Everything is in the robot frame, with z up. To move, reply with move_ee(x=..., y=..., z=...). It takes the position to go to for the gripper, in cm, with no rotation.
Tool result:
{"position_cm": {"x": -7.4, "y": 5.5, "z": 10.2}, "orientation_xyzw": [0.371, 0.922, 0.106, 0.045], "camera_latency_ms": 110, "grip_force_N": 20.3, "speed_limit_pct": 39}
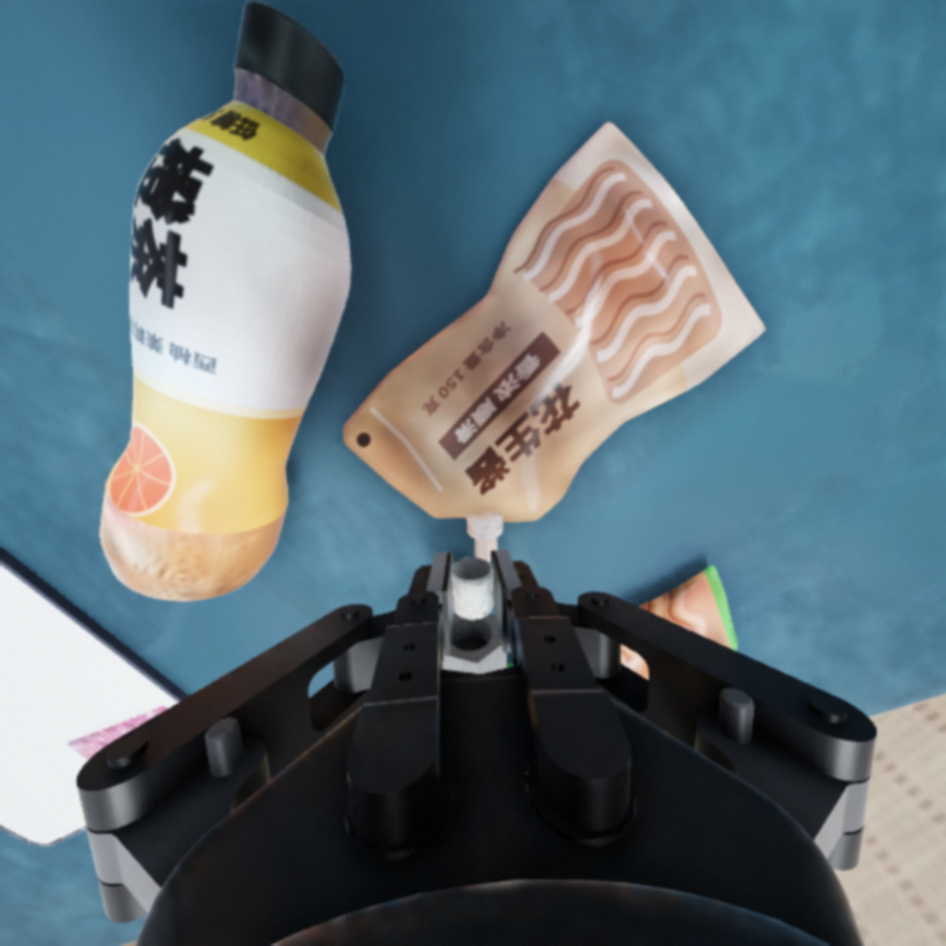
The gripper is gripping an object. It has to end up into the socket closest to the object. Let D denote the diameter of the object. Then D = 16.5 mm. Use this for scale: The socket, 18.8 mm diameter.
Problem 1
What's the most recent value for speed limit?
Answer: 39%
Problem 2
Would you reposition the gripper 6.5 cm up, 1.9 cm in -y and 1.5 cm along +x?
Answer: move_ee(x=-5.9, y=3.6, z=16.7)
